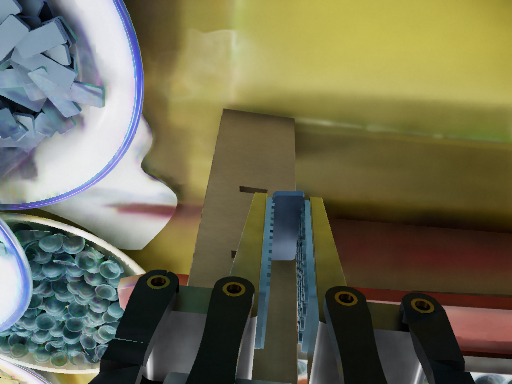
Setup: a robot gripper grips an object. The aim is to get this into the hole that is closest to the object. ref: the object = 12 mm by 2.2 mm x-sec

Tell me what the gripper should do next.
Tilt the object's tail end 4.0° to the right, pivoting on its leading end. Turn it 6.7° clockwise, as seen from its tail end. Move the object 14 mm to the left and 5 mm further from the camera. Then slide it straight in.
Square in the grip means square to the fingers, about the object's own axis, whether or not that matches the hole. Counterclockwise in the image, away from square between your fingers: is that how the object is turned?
Yes
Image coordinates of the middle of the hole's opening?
(247, 256)
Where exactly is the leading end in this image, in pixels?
(280, 258)
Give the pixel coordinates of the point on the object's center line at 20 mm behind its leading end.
(285, 222)
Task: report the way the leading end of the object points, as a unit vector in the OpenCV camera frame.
[-0.06, 0.80, 0.60]
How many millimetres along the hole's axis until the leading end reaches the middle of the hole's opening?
8 mm
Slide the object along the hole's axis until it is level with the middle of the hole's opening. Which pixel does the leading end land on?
(278, 271)
